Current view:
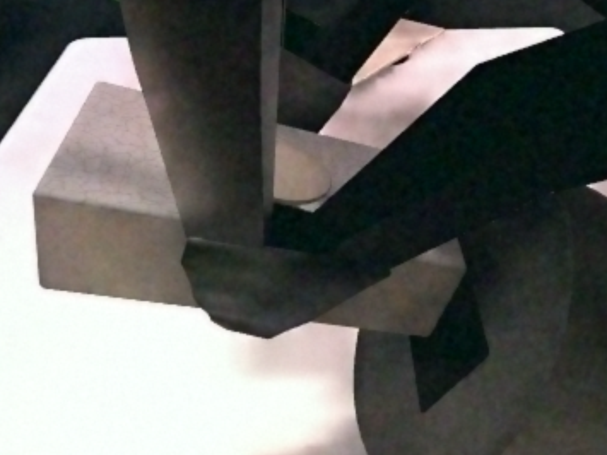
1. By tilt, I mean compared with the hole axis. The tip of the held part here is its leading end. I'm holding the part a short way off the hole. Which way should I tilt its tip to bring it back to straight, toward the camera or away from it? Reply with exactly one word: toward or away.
away

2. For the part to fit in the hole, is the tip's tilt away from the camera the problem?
No

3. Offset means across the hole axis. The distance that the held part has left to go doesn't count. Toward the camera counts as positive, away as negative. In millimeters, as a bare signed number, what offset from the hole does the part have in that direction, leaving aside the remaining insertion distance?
-6.3

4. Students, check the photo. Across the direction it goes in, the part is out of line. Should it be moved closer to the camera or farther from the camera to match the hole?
Closer

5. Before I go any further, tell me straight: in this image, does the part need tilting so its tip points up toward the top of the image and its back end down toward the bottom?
No

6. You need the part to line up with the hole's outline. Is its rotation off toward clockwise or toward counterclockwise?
It's off toward counterclockwise.

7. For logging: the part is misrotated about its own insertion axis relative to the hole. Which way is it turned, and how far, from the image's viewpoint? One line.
counterclockwise 2 degrees

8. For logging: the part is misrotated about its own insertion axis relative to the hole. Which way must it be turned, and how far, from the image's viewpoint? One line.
clockwise 2 degrees

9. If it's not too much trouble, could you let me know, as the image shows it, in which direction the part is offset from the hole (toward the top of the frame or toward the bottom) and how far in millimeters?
Toward the top of the frame, 12.4 mm

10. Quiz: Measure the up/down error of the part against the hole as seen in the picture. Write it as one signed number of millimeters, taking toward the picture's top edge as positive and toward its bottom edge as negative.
+12.4 mm

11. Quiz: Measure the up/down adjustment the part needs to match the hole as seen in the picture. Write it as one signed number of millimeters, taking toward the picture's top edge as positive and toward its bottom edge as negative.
-12.4 mm
